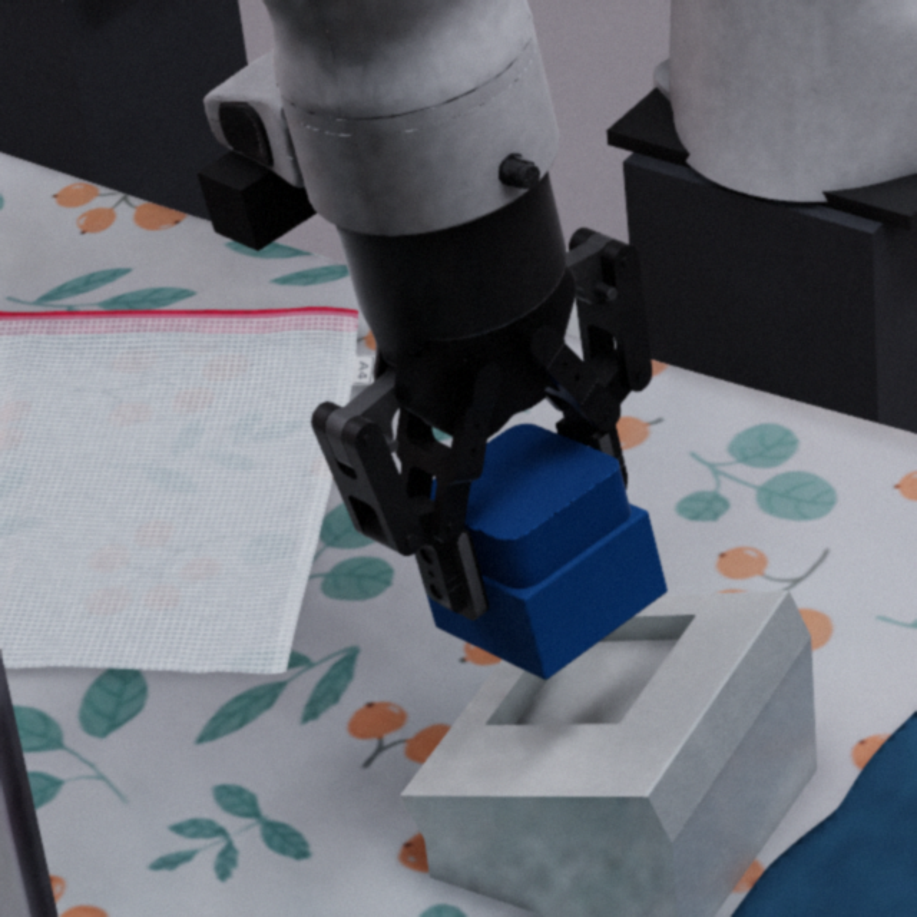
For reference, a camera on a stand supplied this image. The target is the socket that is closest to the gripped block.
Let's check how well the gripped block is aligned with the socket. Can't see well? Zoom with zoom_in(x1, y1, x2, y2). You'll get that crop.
zoom_in(340, 320, 830, 810)
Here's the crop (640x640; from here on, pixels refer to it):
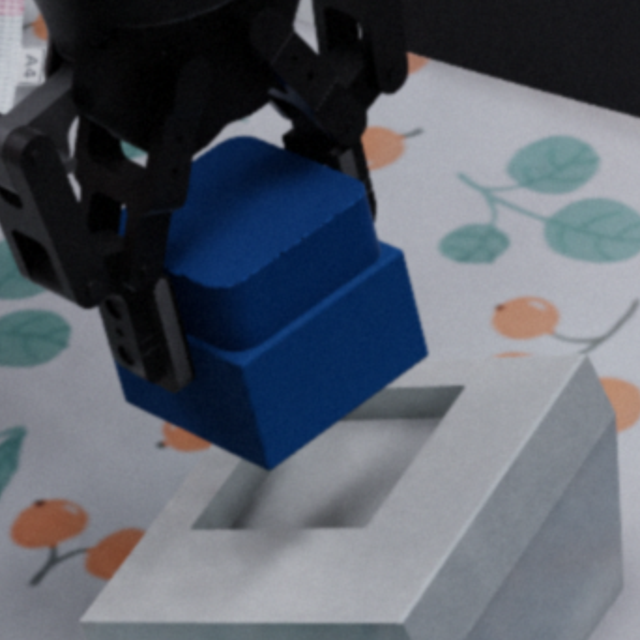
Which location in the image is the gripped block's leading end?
(276, 379)
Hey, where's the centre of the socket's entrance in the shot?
(327, 457)
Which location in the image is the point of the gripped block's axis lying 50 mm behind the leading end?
(237, 235)
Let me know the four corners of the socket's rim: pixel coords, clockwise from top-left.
(292, 391), (466, 385), (365, 528), (188, 530)
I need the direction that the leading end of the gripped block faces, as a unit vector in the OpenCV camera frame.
[0.23, 0.82, 0.52]
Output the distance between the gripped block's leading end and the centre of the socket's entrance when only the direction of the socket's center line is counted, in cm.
3.89 cm
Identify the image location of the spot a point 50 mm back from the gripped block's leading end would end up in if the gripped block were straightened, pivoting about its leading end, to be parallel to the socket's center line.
(204, 239)
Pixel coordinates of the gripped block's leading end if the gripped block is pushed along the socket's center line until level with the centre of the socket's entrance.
(331, 485)
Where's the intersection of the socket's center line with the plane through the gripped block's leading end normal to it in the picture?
(273, 352)
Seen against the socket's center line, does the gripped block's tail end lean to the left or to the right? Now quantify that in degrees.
right, 10°
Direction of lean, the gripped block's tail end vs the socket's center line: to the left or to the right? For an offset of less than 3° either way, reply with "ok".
right
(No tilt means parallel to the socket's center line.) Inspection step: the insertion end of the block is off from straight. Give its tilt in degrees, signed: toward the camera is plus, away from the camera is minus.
-6°
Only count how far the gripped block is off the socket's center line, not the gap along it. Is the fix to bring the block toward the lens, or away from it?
Away from the lens, 15.7 mm.
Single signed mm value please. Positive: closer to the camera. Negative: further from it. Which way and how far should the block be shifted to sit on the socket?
-15.7
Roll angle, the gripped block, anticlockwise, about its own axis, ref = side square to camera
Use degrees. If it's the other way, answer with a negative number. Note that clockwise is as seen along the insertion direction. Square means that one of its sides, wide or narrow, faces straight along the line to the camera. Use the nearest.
34
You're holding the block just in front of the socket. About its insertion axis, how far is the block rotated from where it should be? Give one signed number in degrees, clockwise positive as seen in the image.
+18°
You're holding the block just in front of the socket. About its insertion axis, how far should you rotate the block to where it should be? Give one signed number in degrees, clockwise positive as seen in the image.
-18°
